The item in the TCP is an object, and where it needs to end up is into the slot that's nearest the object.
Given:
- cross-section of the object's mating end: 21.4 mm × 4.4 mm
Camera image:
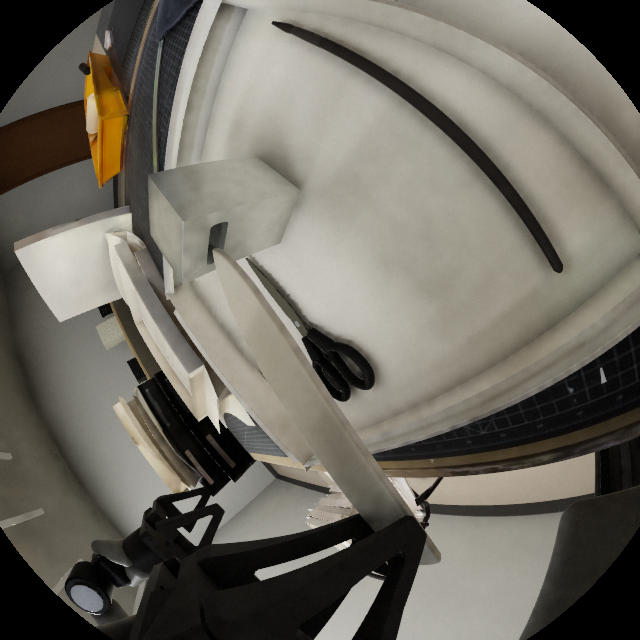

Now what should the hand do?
Tilt the object's rear end 10 deg to the right, pivoting on its leading end. Roll it 15 deg anticlockwise, as seen from its rear end. Shift the object 2.0 mm away from the viewer. Then guide it straight in.
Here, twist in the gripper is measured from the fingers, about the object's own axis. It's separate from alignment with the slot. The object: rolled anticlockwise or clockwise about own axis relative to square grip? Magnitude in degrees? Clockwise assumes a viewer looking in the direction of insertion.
14 deg clockwise
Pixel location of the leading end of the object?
(215, 248)
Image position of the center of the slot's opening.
(216, 244)
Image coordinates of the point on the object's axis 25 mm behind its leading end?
(236, 287)
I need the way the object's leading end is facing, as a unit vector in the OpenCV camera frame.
[-0.54, -0.81, 0.21]
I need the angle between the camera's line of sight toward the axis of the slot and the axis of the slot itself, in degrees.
53
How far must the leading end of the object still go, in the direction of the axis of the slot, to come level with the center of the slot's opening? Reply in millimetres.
3.1 mm
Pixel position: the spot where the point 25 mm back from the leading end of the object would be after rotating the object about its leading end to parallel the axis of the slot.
(244, 282)
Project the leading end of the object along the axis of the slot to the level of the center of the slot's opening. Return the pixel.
(212, 244)
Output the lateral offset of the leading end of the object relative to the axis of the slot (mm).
2.7
